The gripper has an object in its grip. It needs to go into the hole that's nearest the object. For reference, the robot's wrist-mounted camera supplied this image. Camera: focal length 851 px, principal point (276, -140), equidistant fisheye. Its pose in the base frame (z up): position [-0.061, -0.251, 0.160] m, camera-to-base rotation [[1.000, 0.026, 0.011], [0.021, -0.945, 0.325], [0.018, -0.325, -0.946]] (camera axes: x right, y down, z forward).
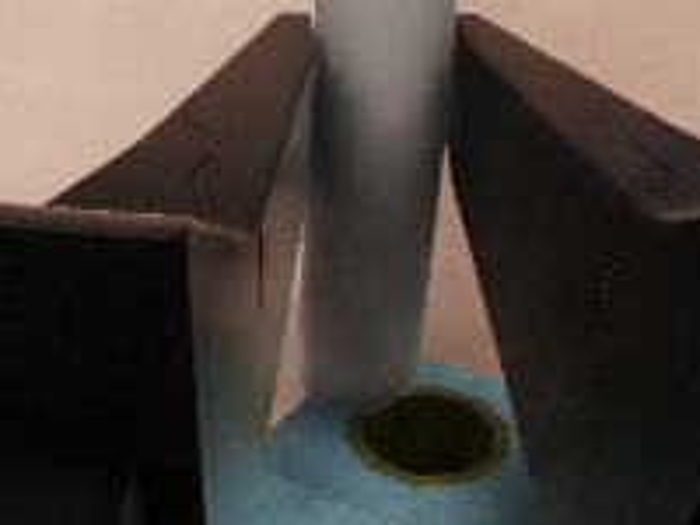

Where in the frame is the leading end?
(355, 387)
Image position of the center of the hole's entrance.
(428, 432)
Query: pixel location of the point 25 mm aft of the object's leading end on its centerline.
(369, 234)
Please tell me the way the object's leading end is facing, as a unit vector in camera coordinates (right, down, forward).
[-0.04, 1.00, 0.05]
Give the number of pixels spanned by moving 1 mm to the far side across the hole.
4.7
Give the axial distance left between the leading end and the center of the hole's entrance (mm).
0.4 mm
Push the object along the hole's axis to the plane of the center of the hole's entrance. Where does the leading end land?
(355, 389)
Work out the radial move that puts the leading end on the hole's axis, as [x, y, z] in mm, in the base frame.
[8.6, -3.9, 9.2]
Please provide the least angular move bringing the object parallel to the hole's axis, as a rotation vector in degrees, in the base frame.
[-1, 0, -1]
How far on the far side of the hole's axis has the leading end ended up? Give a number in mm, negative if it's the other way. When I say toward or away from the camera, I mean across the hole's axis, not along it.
8.0
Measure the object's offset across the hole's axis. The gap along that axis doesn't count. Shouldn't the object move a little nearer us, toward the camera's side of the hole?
Yes
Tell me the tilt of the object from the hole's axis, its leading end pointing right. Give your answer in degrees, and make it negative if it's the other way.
0.8
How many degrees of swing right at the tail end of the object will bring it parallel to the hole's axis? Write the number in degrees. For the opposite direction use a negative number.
0.8
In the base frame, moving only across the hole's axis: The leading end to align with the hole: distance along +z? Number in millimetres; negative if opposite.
9.2
